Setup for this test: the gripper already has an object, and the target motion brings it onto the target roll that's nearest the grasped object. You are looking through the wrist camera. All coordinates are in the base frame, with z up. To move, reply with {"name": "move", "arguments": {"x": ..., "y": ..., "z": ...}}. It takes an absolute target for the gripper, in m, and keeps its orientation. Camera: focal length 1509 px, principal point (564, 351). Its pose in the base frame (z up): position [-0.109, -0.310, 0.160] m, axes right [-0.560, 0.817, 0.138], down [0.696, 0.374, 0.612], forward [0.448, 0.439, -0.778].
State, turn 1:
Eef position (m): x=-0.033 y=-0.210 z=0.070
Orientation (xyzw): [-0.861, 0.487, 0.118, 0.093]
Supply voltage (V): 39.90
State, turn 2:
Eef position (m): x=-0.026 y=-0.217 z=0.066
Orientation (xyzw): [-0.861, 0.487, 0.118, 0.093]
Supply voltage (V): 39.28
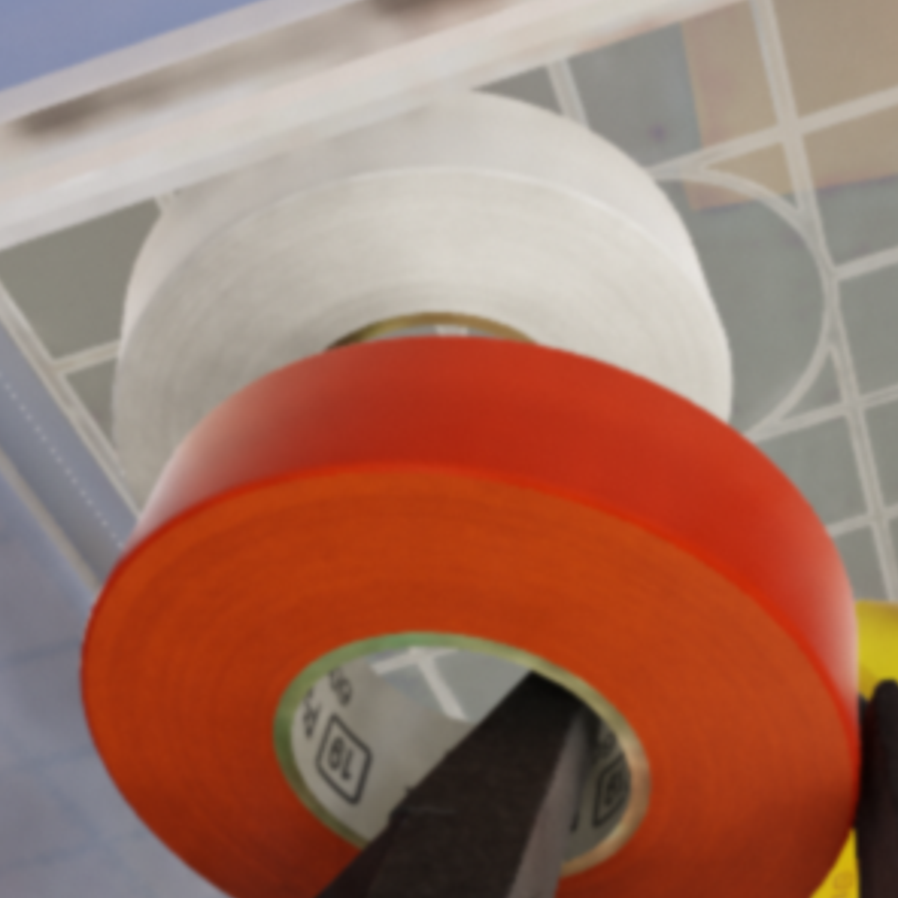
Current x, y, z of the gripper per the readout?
x=-0.026 y=-0.217 z=0.066
